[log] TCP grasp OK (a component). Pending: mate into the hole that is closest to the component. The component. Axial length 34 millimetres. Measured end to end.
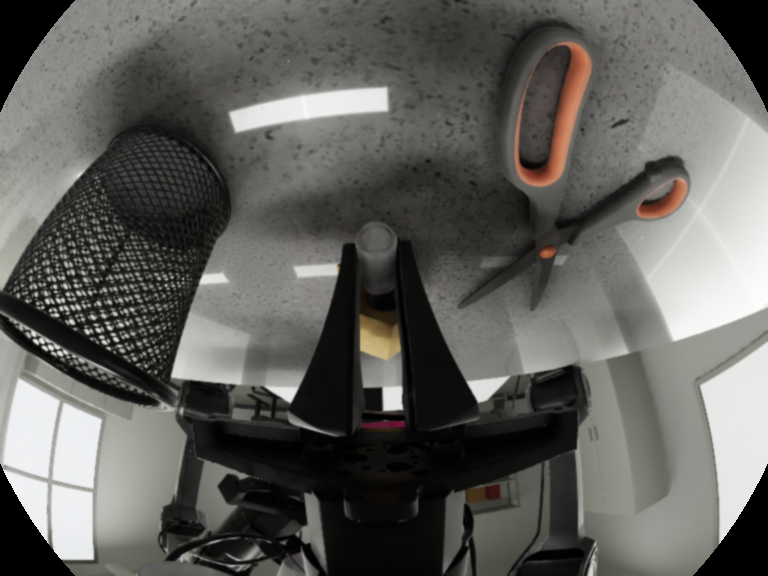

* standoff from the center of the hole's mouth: 7.9 mm
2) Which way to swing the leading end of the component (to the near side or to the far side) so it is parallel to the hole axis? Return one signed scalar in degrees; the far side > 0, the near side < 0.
-8
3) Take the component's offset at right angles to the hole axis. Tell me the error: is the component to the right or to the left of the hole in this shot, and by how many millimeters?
To the left, 4.3 millimeters
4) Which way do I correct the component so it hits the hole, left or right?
right
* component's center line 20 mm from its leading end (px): [377, 257]
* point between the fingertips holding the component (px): [376, 246]
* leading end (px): [379, 281]
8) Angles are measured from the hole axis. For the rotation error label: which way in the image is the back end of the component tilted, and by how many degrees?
Left, 4°
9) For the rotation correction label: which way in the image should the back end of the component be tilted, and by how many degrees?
Right, 4°
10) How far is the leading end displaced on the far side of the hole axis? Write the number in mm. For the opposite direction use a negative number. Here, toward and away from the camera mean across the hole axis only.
2.1
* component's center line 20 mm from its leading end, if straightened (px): [381, 252]
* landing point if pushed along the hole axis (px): [378, 290]
